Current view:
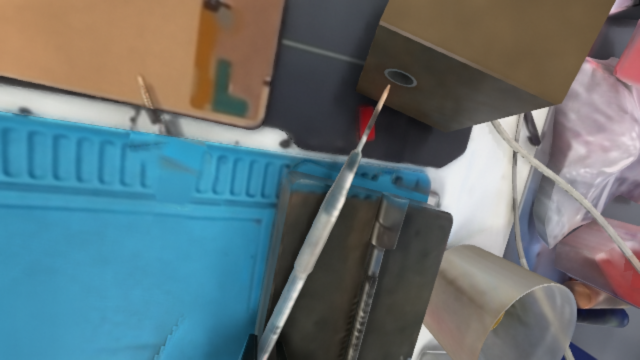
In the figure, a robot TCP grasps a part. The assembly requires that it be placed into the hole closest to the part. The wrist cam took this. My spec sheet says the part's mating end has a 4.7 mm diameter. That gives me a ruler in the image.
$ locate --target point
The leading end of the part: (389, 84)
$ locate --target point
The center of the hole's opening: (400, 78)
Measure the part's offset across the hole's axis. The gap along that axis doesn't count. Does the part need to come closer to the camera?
No.
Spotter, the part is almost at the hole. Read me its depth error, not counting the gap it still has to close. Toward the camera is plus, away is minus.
+4.0 mm
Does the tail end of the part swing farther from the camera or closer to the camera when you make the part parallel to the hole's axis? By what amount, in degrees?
4° closer
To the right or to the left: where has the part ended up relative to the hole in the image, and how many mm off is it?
To the left, 2.3 mm
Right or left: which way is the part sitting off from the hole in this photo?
left
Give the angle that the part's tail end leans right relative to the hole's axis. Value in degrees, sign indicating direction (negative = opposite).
0
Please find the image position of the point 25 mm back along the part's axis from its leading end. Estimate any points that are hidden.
(356, 154)
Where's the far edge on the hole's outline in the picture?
(397, 82)
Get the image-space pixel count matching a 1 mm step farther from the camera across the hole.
1.1
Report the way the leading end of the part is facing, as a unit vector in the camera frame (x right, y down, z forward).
[0.41, -0.90, -0.15]
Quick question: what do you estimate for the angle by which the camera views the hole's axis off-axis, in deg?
69
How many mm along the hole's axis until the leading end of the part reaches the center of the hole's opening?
4.8 mm
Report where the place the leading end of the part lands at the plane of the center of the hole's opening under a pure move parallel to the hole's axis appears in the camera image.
(395, 71)
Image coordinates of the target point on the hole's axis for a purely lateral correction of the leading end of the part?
(394, 91)
